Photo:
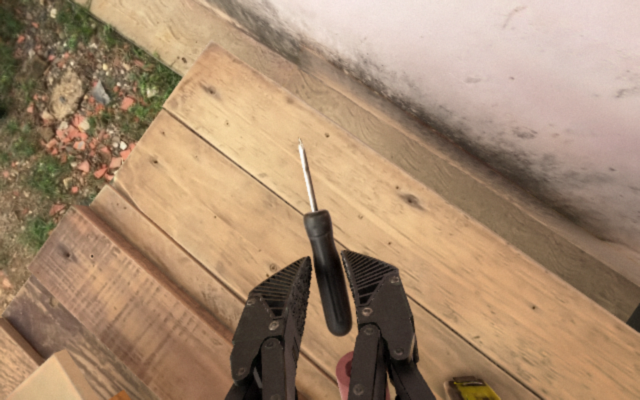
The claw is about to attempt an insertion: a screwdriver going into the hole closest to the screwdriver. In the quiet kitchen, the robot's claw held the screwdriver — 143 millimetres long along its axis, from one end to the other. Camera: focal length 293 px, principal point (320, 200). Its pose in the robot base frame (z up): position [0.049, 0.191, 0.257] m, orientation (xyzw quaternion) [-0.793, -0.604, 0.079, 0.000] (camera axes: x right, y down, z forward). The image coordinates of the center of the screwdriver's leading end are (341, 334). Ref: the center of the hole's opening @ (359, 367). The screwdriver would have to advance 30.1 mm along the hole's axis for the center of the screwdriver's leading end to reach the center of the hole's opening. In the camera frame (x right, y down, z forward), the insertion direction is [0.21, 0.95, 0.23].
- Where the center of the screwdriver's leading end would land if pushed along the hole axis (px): (349, 368)

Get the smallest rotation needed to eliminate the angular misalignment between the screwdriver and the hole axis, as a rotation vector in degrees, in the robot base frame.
[1, 9, 0]
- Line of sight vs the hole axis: 46.0°

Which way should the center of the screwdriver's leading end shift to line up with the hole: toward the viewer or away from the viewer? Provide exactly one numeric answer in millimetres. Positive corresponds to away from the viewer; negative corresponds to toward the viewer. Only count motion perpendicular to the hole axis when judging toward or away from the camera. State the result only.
-0.9
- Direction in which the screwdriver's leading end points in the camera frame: [0.20, 0.98, 0.07]

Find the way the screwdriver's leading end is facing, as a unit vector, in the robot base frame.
[0.98, -0.08, -0.19]
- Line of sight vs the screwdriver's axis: 60.9°

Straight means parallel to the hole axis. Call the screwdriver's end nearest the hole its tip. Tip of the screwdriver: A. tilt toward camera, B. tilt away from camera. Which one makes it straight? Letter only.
B

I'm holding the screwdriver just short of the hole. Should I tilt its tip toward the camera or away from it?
Away from the camera.
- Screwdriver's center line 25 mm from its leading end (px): (334, 301)

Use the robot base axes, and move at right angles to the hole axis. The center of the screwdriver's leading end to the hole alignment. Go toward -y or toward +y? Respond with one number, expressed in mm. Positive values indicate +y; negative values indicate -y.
+7.3
